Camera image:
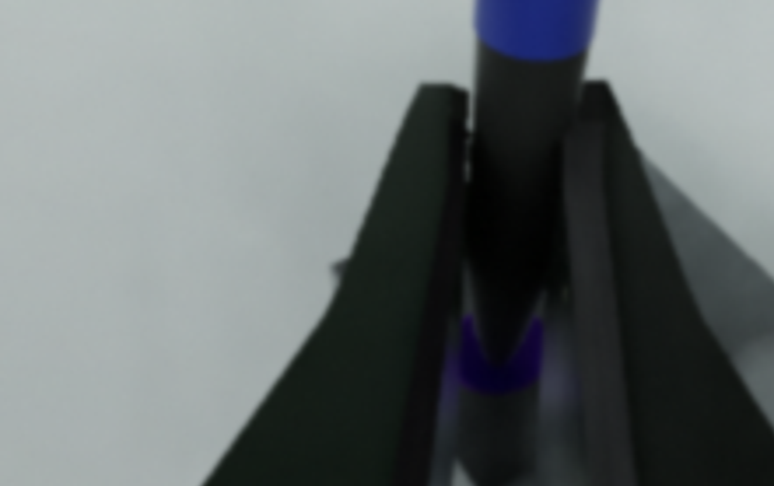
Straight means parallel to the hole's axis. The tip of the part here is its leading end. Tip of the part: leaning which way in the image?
Left

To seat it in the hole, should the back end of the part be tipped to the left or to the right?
left

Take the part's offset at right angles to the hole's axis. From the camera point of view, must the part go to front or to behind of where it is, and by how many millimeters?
To behind, 1.6 mm
